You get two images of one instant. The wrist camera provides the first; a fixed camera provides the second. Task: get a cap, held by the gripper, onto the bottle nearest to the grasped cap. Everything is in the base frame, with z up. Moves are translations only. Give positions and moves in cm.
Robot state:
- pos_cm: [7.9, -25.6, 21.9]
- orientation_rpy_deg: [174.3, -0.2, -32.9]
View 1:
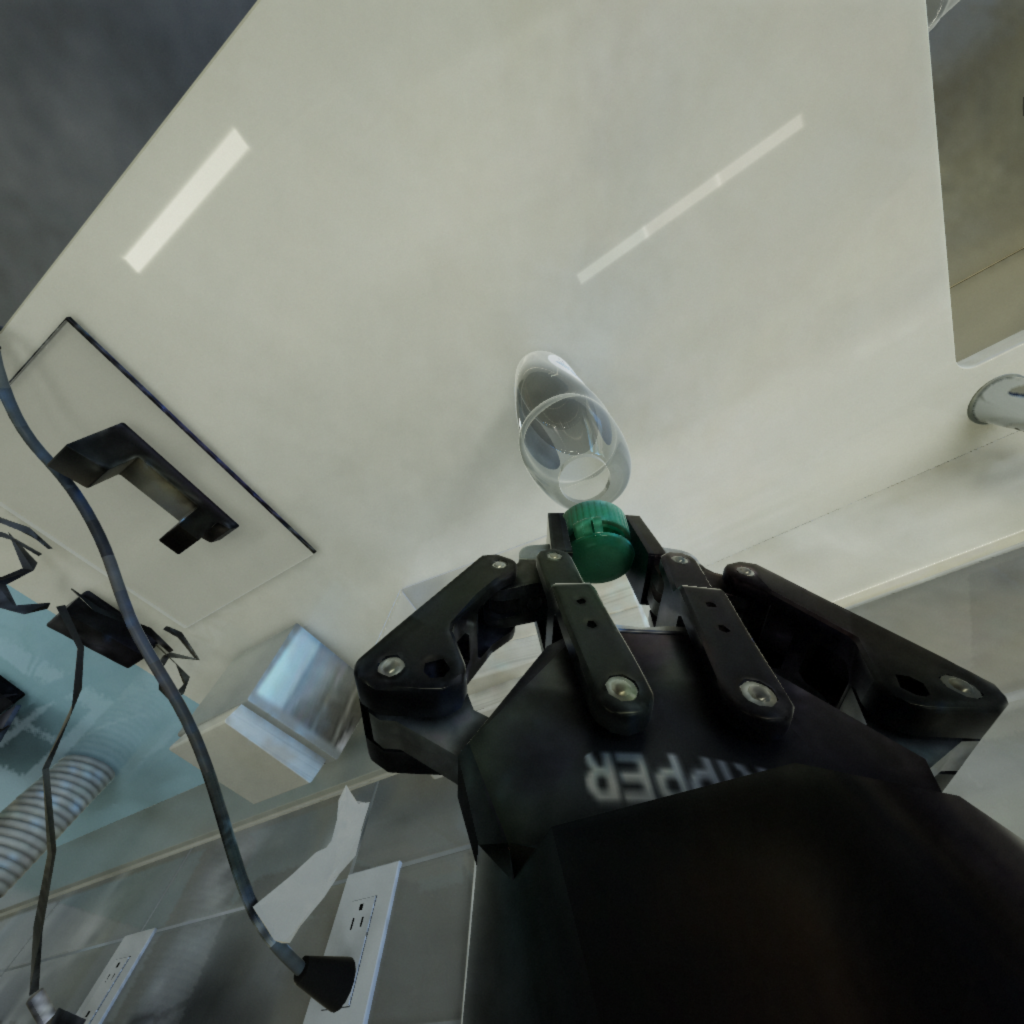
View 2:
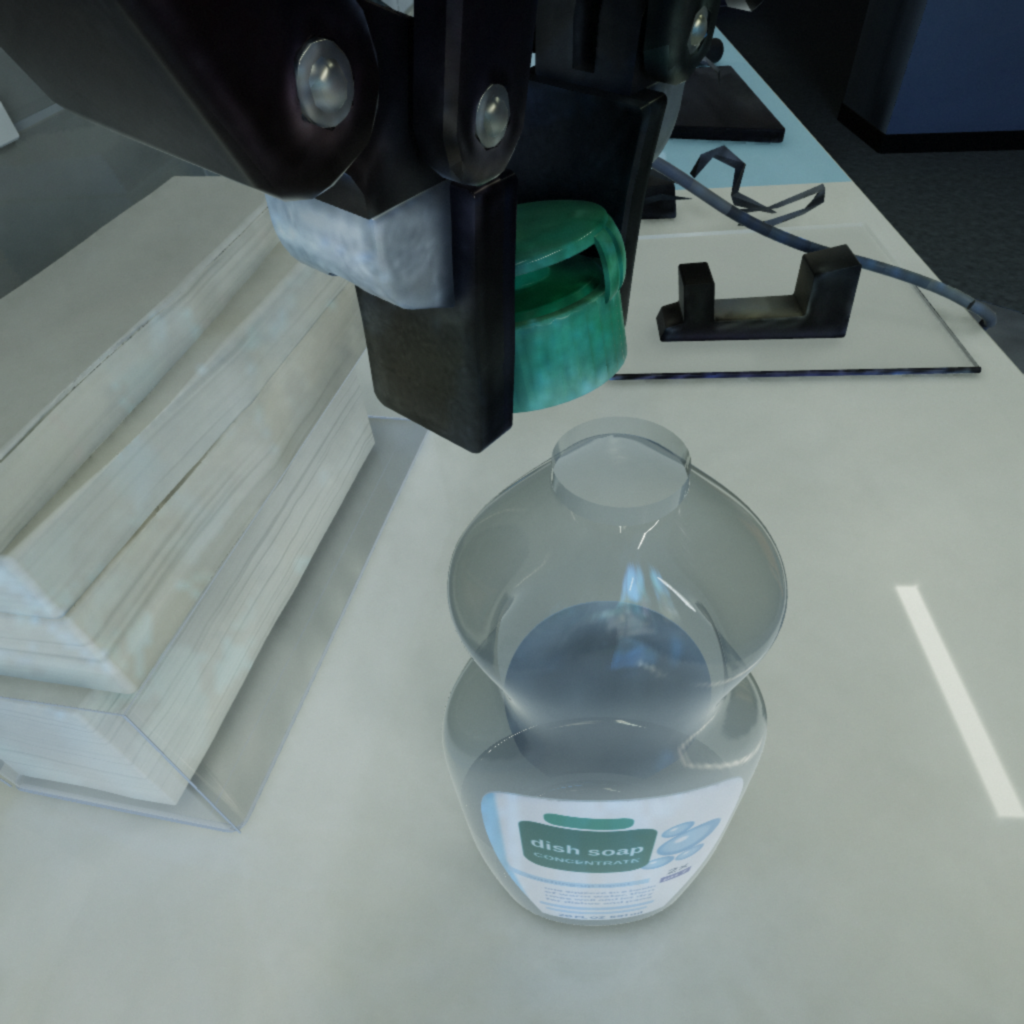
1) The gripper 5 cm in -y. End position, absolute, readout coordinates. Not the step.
[7.9, -30.6, 21.9]
